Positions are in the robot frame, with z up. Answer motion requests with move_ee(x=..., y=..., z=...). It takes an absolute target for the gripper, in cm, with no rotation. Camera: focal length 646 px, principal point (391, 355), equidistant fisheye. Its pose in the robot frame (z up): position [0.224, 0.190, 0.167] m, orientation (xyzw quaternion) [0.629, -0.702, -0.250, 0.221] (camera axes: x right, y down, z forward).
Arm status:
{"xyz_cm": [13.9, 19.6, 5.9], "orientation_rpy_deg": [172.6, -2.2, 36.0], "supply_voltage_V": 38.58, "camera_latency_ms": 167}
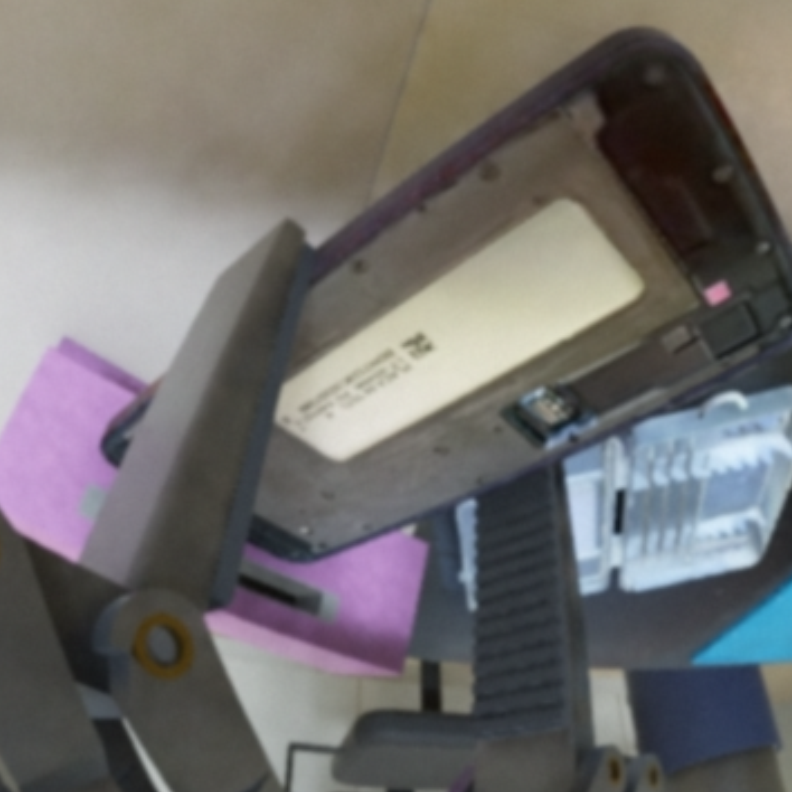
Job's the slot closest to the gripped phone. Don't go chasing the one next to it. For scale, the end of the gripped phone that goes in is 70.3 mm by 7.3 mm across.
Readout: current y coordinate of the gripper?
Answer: 19.6
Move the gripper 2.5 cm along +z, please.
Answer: move_ee(x=13.9, y=19.6, z=8.4)
